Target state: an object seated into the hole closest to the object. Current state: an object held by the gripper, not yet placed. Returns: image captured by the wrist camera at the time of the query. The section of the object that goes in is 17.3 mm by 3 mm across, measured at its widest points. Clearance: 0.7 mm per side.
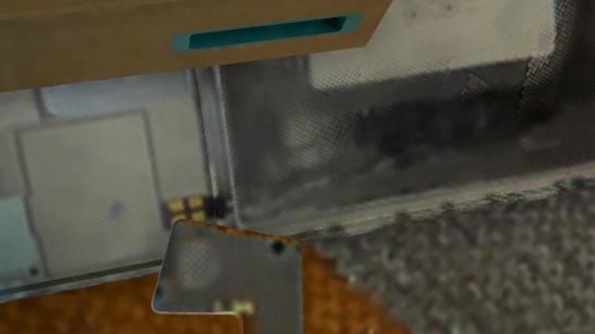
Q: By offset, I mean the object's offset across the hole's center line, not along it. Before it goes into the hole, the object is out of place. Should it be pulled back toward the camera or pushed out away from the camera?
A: Pulled back

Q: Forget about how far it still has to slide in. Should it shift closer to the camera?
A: Yes

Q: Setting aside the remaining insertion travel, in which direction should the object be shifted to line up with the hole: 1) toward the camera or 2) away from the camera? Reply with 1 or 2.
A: 1

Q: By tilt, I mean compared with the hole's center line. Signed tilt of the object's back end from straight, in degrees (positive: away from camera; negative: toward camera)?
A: -4°

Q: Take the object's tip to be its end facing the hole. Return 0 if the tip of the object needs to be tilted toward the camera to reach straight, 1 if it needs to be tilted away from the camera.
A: 0

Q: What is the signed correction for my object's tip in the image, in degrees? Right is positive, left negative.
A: -12°

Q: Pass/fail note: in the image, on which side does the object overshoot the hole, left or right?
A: Left

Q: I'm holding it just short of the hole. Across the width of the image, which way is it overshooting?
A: To the left.
